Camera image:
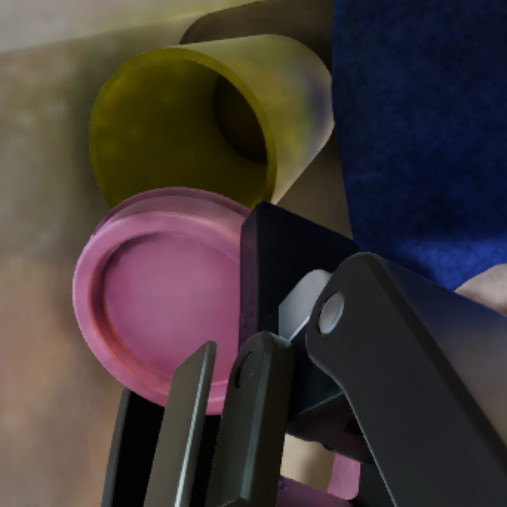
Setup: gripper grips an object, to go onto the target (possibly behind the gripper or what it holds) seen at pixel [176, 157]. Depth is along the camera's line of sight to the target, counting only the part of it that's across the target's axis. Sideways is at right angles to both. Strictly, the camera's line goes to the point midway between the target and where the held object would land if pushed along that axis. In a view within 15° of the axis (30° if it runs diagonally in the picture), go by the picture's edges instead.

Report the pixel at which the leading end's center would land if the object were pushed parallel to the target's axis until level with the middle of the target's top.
(216, 275)
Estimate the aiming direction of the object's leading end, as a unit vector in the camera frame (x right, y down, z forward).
[0.37, -0.46, 0.80]
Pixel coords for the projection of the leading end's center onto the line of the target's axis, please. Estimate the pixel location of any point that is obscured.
(149, 172)
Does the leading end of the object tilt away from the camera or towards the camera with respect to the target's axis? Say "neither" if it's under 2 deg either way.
away
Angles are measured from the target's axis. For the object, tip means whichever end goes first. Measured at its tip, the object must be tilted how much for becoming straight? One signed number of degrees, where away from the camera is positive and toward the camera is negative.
-2.5°
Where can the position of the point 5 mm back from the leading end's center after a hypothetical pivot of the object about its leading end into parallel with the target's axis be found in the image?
(182, 306)
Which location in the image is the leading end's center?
(193, 296)
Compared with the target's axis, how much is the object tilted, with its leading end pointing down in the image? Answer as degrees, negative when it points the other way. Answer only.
-9.4
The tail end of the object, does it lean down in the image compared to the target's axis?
yes
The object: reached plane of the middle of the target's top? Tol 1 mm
no
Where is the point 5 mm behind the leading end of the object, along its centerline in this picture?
(185, 309)
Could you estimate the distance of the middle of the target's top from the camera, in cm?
16.4 cm
